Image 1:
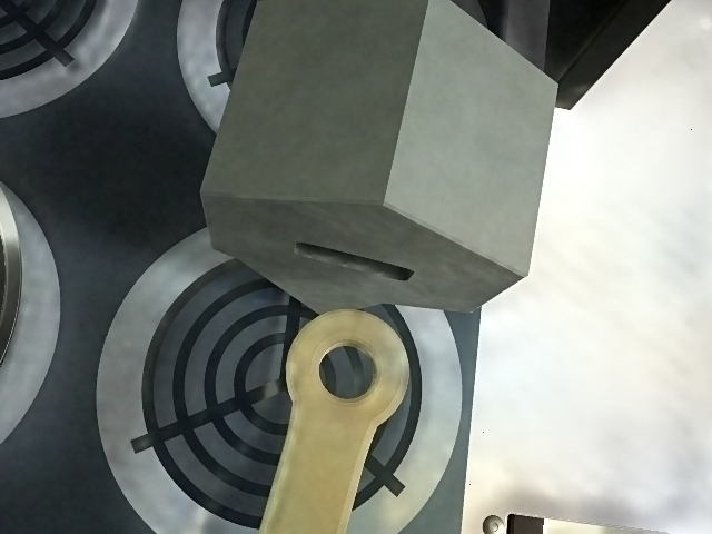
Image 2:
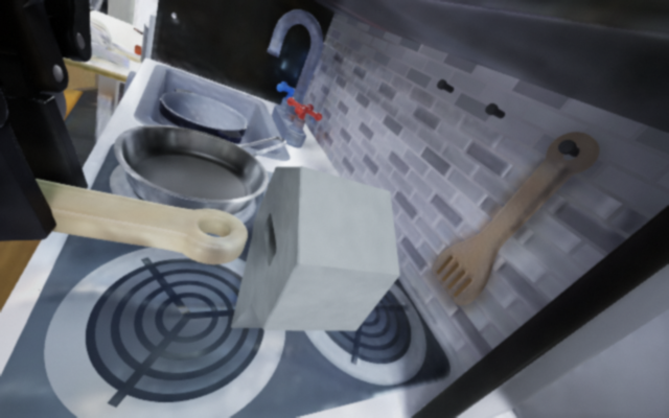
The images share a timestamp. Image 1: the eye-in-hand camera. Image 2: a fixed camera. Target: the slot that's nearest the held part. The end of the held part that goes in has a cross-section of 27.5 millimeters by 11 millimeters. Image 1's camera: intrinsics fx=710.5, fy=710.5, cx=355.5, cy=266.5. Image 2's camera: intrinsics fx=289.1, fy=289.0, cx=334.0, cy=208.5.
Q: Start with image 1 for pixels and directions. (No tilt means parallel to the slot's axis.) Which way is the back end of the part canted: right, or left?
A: It's canted left.
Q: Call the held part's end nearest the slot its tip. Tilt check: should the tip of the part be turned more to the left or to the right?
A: left
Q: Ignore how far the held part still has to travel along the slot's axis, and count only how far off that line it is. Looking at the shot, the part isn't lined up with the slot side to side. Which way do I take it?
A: Left
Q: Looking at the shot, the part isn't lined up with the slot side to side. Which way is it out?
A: Right
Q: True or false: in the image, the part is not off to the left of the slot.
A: True
